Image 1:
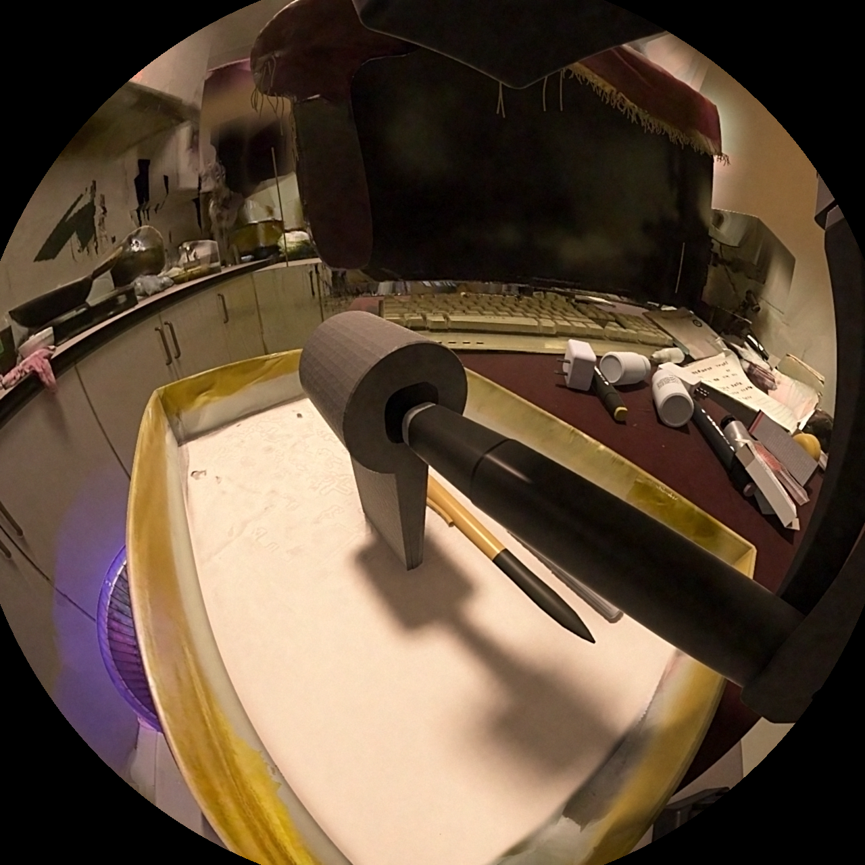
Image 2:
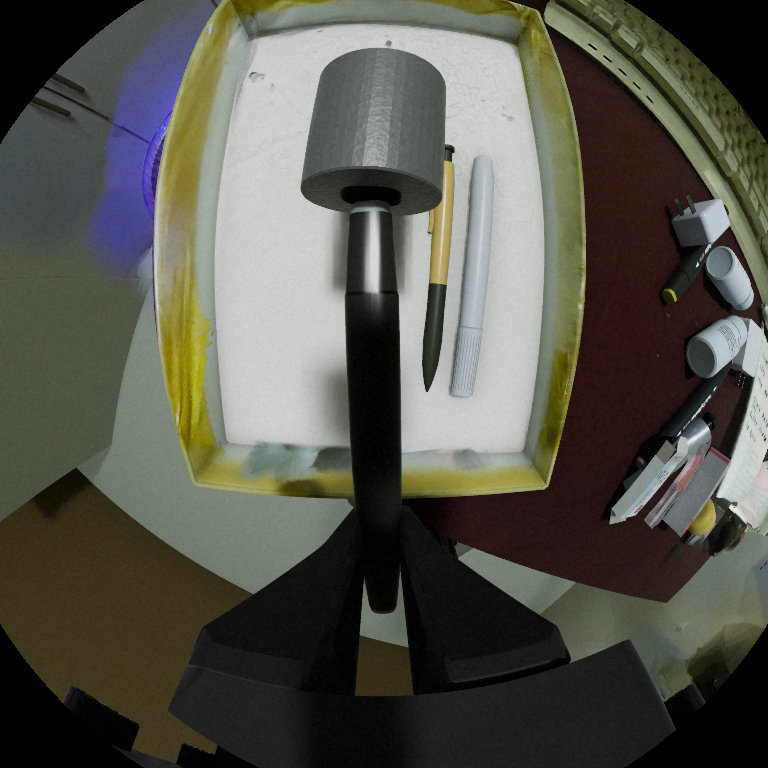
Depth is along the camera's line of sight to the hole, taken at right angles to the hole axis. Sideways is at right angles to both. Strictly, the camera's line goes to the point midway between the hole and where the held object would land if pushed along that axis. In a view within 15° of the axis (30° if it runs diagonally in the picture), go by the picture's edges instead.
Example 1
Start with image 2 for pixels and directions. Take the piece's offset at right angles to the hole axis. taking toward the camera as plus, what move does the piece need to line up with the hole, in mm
+1.6 mm
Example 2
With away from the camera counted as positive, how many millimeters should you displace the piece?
-1.6 mm
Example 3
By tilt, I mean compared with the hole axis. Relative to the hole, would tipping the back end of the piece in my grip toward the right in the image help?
No
